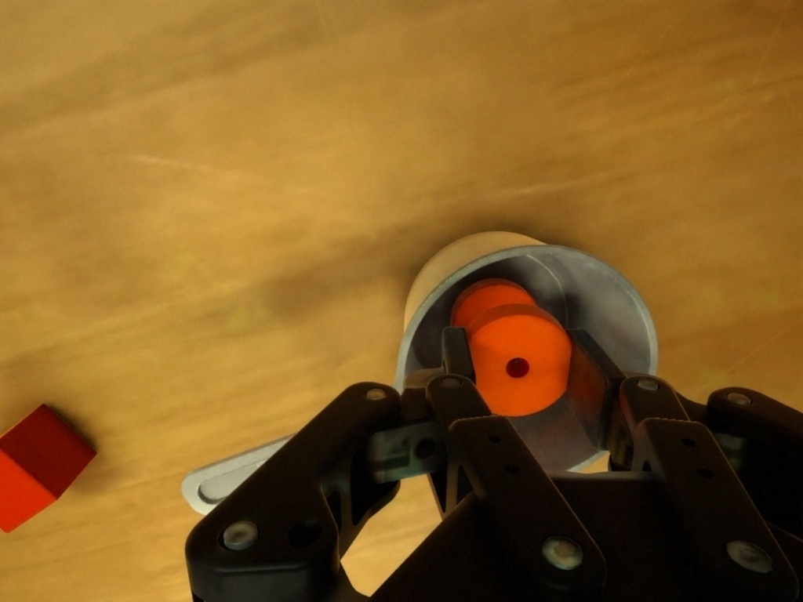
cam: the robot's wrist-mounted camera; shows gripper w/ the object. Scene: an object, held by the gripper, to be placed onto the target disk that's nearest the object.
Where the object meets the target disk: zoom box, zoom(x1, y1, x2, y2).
zoom(360, 210, 610, 460)
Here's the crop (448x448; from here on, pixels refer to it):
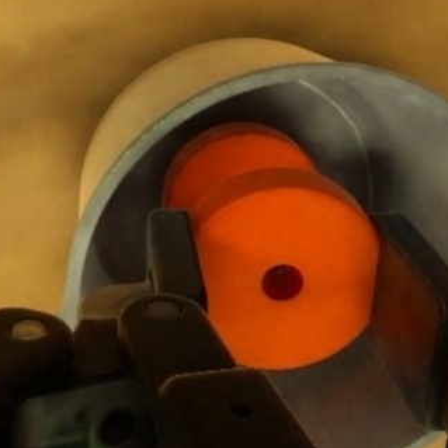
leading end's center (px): (271, 256)
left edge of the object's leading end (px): (172, 255)
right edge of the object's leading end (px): (371, 258)
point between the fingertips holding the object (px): (271, 257)
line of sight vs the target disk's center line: 25°
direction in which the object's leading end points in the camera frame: [0.02, -0.37, 0.93]
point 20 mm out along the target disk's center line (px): (267, 243)
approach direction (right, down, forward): [-0.05, -0.31, 0.95]
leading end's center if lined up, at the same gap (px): (295, 286)
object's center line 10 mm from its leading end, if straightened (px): (285, 279)
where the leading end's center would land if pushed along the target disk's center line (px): (226, 184)
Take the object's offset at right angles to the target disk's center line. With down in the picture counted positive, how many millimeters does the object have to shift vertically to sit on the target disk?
6 mm
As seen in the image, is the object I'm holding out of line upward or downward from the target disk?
upward
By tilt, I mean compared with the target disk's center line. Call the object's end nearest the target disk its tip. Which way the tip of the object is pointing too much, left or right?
It points too much to the right.
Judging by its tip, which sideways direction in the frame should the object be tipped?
Left
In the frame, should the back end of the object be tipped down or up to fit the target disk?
up
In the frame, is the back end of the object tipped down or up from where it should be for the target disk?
down
